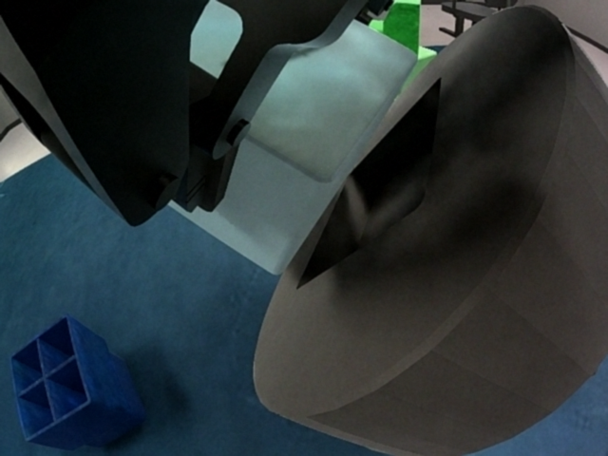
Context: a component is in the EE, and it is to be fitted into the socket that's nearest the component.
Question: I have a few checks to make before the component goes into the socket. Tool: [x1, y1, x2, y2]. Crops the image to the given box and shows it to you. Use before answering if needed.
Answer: [140, 60, 500, 420]
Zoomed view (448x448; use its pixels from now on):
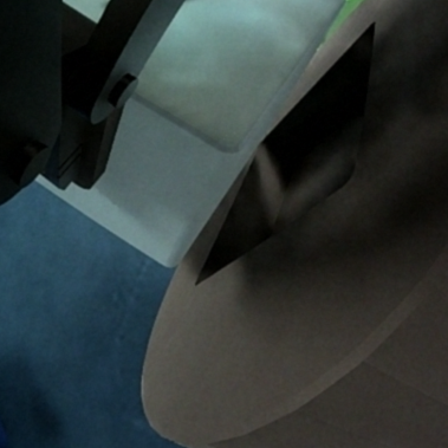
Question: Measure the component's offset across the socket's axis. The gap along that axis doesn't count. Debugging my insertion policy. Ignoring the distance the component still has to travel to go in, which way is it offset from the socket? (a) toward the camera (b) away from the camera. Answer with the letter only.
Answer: a
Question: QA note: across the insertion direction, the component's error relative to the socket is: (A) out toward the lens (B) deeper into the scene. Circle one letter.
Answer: A
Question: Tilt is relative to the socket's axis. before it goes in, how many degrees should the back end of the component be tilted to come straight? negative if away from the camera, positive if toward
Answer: +10°
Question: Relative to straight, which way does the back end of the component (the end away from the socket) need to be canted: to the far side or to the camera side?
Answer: Camera side
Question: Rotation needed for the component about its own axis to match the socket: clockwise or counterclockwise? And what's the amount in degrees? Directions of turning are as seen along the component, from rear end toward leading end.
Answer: Counterclockwise, 7°
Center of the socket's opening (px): (287, 152)
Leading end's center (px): (259, 139)
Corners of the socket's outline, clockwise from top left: (375, 19), (352, 180), (193, 287), (261, 141)
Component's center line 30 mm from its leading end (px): (170, 84)
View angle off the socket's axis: 77°
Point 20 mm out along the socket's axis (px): (231, 114)
